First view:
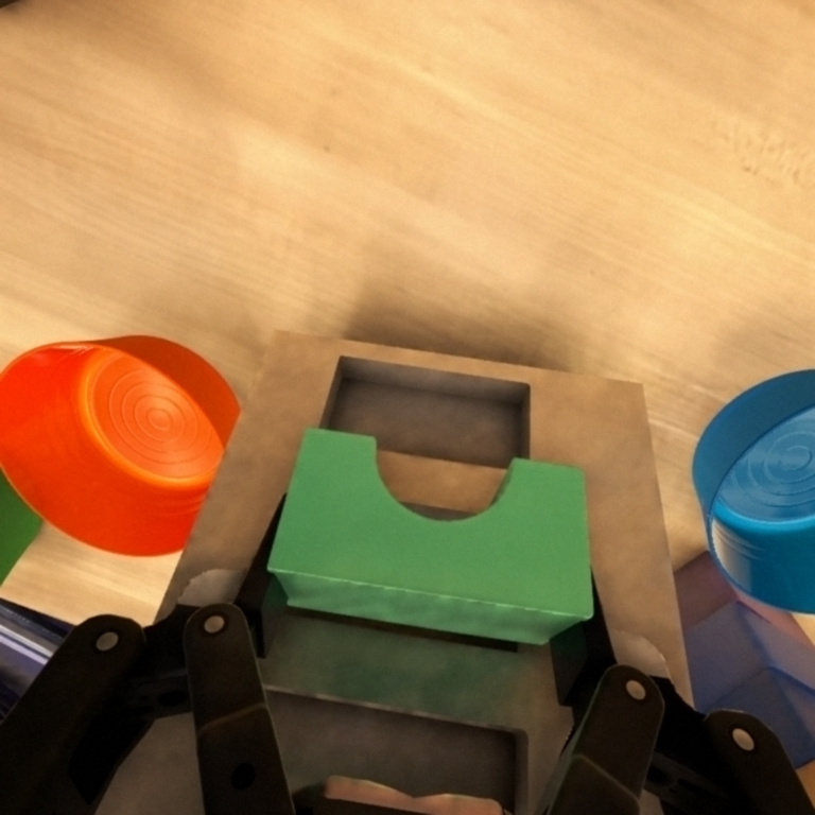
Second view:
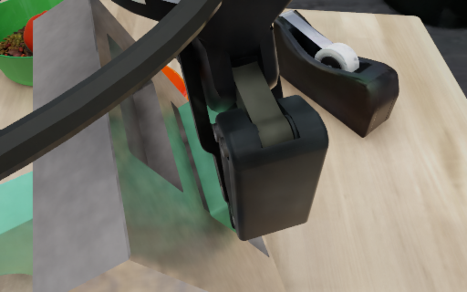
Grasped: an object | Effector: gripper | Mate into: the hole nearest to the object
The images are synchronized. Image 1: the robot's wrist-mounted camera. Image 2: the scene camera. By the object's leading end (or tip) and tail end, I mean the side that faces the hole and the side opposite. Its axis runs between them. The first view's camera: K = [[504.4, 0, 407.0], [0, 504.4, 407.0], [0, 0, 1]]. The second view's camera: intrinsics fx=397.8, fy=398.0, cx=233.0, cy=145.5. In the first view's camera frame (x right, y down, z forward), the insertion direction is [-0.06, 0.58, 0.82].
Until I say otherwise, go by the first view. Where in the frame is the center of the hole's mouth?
[405, 563]
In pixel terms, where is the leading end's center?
[423, 560]
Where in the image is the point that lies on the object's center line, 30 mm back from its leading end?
[432, 525]
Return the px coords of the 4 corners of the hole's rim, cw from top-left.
[301, 485], [529, 521], [528, 655], [263, 610]
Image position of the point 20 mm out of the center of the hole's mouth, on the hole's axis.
[409, 540]
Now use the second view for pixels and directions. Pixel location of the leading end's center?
[208, 170]
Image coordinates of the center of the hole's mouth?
[202, 164]
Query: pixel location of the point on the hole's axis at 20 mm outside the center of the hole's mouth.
[231, 147]
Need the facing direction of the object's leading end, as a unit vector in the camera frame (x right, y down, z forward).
[-0.86, 0.48, 0.18]
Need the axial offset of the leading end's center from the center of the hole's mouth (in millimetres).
1.8 mm
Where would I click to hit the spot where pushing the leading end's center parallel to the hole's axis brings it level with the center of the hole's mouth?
[205, 172]
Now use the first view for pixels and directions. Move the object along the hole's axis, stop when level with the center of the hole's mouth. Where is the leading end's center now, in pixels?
[422, 562]
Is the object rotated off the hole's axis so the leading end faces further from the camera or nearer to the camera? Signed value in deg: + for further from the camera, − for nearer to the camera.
2
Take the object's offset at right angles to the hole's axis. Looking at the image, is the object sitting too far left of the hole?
No
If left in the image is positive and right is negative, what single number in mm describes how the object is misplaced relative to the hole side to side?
-5.1 mm
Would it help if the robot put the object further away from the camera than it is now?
No
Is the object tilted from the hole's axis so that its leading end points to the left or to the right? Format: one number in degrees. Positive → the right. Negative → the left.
0
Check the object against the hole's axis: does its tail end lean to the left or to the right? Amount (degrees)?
0°
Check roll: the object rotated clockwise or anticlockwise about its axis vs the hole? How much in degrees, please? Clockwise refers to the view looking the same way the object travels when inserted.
anticlockwise, 1°
